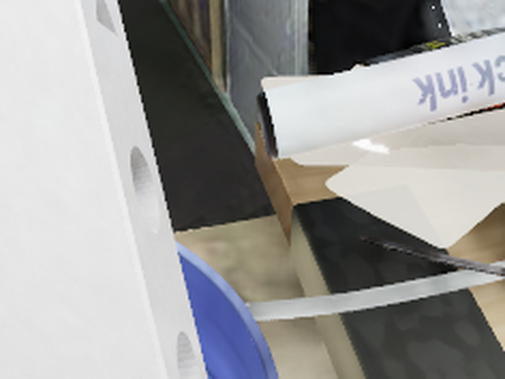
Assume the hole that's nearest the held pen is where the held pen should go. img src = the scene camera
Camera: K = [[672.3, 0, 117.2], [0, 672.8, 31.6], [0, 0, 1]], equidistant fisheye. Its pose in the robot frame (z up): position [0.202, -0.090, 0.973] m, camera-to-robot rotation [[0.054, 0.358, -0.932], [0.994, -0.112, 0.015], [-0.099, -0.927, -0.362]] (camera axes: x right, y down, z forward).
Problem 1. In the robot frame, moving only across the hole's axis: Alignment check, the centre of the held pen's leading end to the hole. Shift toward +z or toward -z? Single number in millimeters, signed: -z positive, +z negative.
2.1

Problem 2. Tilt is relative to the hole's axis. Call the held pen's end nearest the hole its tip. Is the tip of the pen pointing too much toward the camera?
Yes

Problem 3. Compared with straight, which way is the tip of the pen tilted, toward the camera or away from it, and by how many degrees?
Toward the camera, 6°

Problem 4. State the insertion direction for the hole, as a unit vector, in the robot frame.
[-0.14, -0.96, -0.25]

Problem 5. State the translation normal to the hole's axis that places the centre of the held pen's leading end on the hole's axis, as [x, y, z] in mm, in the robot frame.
[3.4, 0.0, -2.1]

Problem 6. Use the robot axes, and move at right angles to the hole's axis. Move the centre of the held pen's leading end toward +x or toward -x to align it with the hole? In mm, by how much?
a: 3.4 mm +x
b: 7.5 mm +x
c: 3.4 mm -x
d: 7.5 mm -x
a

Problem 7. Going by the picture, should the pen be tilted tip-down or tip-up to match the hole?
tip-down

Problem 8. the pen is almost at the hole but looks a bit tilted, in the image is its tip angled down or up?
its tip is angled up.

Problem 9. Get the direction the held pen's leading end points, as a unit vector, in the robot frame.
[-0.09, -0.98, -0.15]
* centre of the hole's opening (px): [145, 189]
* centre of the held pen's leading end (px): [262, 126]
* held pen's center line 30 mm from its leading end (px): [491, 70]
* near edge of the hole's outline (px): [135, 192]
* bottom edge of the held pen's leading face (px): [270, 161]
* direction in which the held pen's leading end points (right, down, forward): [-0.97, 0.22, 0.12]
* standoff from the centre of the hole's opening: 15.3 mm
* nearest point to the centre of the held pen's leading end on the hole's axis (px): [270, 156]
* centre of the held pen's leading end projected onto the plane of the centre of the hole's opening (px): [141, 159]
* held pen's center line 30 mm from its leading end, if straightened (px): [496, 54]
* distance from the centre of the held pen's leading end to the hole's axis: 4.0 mm
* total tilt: 7°
